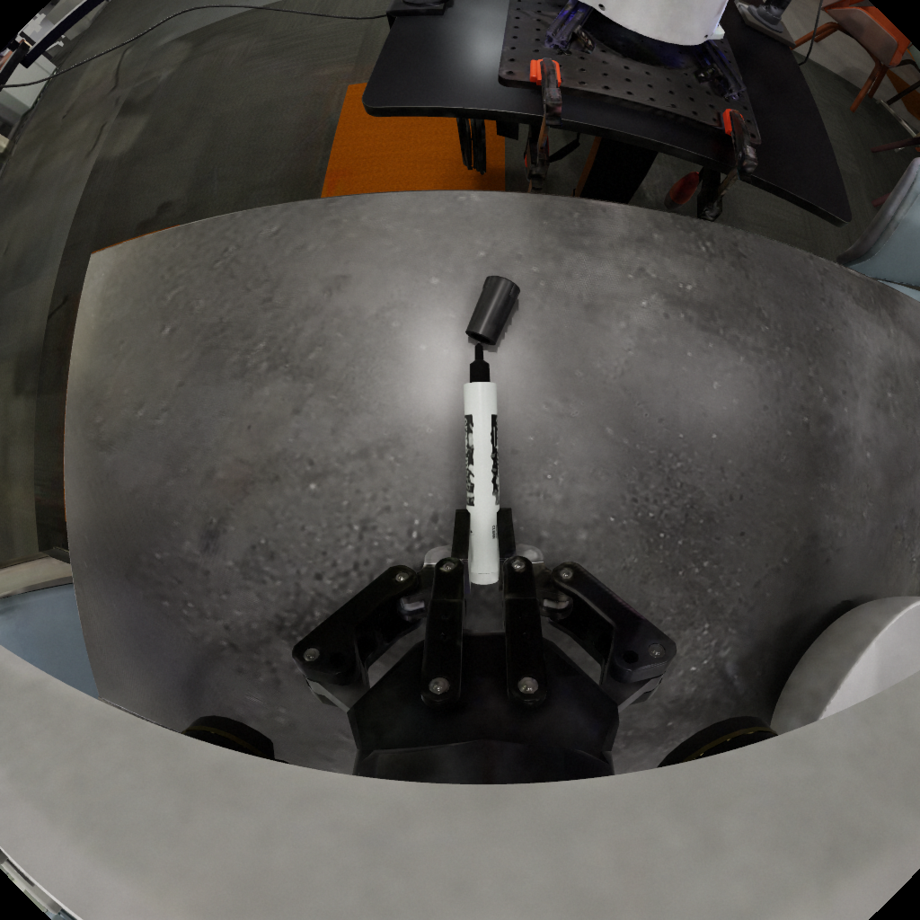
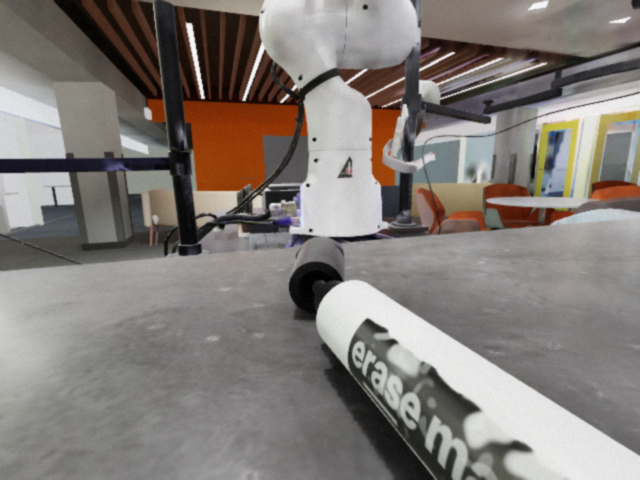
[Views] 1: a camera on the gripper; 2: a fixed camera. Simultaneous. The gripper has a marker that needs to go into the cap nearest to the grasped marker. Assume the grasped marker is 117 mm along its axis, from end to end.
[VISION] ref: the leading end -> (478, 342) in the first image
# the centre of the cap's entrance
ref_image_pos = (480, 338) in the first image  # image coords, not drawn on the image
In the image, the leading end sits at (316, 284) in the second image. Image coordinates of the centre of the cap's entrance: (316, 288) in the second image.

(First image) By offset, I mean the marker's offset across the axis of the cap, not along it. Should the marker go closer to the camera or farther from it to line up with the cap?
Farther
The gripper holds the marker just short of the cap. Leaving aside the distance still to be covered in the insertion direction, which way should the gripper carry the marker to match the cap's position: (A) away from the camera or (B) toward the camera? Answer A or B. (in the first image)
A
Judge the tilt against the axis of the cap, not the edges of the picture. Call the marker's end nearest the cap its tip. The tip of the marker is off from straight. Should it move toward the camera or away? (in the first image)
toward
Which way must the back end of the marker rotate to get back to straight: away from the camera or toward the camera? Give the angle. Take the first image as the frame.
Away from the camera, 3°
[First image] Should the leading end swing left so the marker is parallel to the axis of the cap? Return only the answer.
no
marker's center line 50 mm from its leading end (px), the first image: (481, 444)
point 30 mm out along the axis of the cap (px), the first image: (456, 393)
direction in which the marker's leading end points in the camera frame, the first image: [-0.02, -1.00, -0.03]
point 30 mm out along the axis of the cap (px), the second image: (307, 341)
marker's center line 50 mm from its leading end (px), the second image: (442, 397)
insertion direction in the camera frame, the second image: [0.05, -0.21, 0.98]
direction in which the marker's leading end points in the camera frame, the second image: [-0.37, -0.19, 0.91]
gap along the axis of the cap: 0.3 cm
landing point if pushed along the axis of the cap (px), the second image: (316, 281)
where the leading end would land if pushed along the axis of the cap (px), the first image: (480, 337)
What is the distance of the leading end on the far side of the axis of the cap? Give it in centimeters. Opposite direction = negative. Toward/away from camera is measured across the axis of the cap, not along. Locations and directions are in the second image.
-0.2
